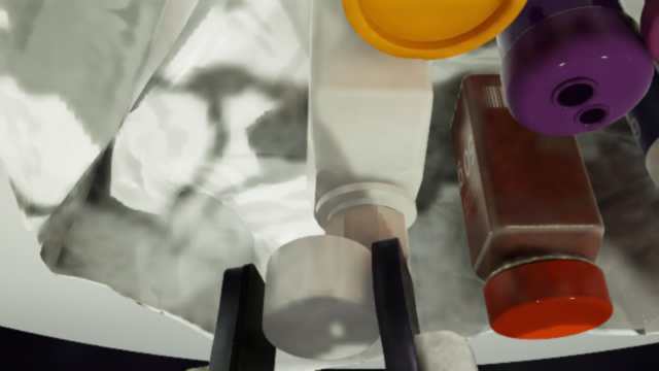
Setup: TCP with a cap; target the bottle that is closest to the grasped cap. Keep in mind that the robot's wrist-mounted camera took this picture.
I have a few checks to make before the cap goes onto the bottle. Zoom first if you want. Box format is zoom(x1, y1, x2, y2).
zoom(140, 61, 450, 371)
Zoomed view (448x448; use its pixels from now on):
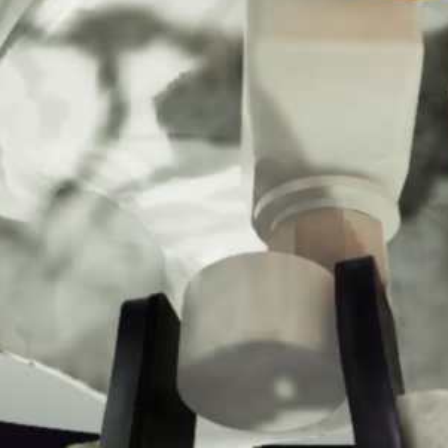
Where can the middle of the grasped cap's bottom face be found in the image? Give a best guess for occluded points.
[264, 305]
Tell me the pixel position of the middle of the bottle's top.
[330, 302]
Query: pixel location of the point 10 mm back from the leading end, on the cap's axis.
[263, 350]
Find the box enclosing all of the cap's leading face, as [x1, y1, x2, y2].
[182, 251, 345, 351]
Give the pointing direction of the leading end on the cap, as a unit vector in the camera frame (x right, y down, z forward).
[0.00, -0.69, 0.72]
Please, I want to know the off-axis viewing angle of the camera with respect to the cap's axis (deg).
53
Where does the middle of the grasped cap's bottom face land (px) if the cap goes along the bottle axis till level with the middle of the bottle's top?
[264, 285]
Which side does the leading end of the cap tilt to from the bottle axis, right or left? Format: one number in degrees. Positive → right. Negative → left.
0
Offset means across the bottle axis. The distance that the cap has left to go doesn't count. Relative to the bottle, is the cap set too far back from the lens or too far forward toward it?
Too far forward toward the lens, 8.0 mm.
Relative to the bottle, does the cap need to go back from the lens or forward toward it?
Back from the lens, 8.0 mm.
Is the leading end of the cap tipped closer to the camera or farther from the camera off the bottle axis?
Farther
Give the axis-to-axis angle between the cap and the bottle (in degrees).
12
